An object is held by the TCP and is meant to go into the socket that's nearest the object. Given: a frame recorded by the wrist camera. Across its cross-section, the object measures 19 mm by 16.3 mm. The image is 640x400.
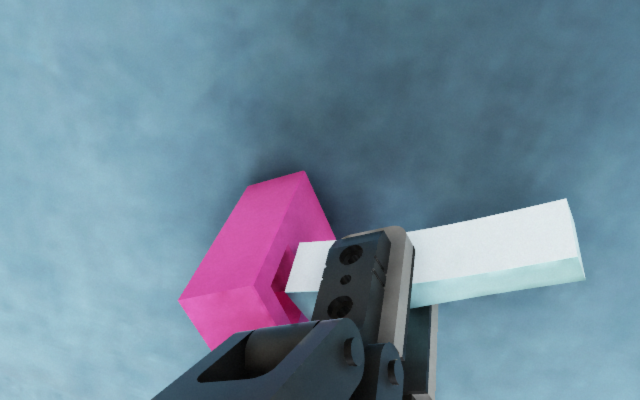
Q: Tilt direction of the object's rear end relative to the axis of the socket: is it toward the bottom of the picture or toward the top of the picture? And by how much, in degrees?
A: 0°
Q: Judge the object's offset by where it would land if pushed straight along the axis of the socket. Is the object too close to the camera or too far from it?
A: Too far
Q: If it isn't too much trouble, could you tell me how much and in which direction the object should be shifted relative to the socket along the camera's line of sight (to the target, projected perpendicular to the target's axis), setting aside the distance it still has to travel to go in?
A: 6 mm toward the camera
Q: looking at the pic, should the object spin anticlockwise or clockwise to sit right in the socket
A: clockwise
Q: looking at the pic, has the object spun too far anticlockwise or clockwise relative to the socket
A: anticlockwise
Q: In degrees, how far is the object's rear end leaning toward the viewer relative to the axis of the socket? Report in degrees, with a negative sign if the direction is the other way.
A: 7
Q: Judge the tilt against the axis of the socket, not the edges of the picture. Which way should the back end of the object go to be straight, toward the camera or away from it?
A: Away from the camera, by 7°.
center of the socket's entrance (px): (291, 285)
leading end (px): (305, 282)
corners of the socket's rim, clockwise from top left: (288, 243), (309, 285), (295, 331), (270, 286)
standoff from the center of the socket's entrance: 2 mm
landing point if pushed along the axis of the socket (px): (300, 284)
